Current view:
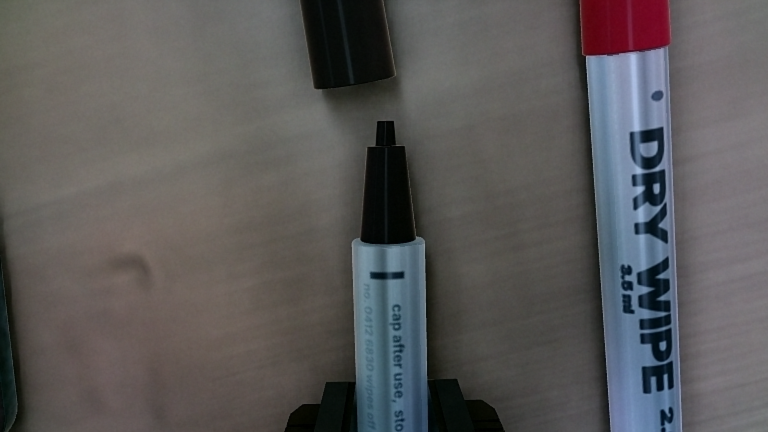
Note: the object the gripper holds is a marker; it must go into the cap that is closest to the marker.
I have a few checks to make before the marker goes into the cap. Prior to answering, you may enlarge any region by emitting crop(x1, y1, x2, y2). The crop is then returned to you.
crop(260, 10, 540, 290)
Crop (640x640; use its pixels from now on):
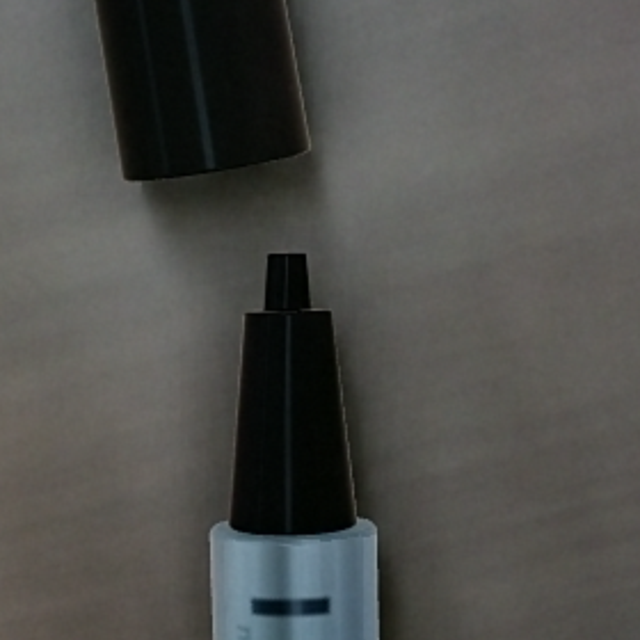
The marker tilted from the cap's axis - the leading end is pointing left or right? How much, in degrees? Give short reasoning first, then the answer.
Leading end at (286, 253)
30 mm back along its center line: (294, 580)
If it were straight, that would be at (336, 566)
The difference has a component of 43.7 px left
At about 10.67 px/mm, that's 43.7 / 10.67 = 4.1 mm
Its back end leans asin(4.1 / 30) = 8° that way, so its leading end points right
Answer: 8° right
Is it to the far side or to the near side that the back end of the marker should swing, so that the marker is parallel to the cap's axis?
far side
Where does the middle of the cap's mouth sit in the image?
(217, 166)
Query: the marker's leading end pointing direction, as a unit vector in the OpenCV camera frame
[-0.02, -0.99, -0.13]
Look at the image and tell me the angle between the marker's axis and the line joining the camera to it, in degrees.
90
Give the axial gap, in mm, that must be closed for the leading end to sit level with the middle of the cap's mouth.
8.8 mm
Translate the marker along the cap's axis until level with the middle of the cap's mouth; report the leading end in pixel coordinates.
(270, 155)
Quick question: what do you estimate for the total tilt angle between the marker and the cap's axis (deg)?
10
